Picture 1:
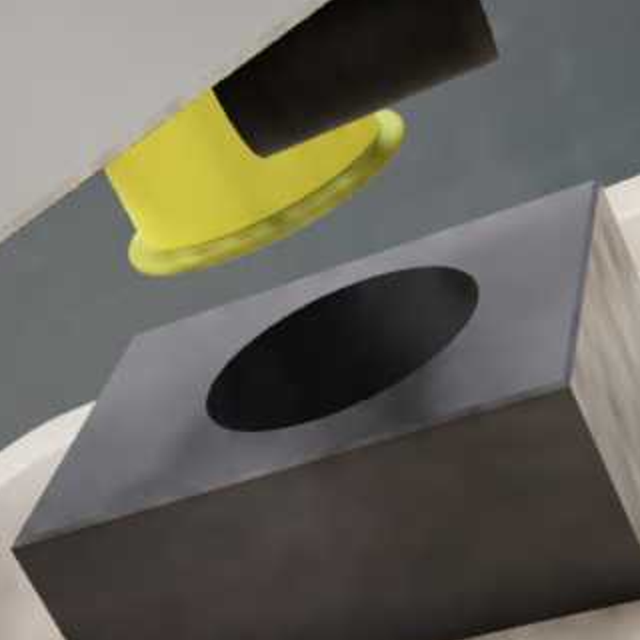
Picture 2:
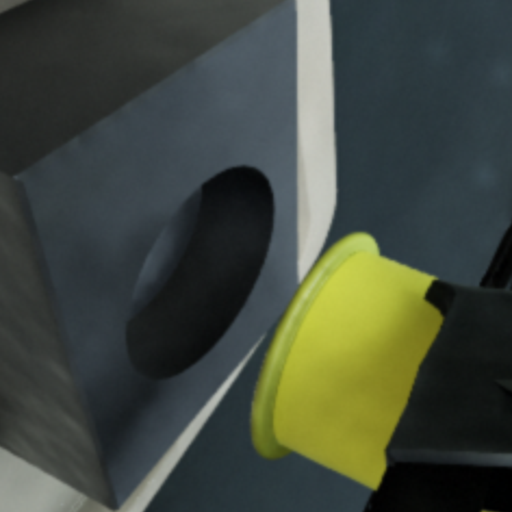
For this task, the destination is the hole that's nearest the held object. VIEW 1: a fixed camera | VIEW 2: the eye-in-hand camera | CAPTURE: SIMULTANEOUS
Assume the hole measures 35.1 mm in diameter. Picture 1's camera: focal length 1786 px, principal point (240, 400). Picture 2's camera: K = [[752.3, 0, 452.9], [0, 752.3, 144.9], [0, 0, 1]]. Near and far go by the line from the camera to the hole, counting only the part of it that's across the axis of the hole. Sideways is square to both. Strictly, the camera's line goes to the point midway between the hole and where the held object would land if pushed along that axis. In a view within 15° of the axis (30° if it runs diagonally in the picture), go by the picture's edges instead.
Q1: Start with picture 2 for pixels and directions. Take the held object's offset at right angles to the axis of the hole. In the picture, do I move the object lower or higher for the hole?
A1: Move it higher in the picture.
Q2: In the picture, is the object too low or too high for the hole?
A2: It's too low in the picture.
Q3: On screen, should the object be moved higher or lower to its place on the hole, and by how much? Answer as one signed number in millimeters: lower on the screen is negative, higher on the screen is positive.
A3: +2.6 mm
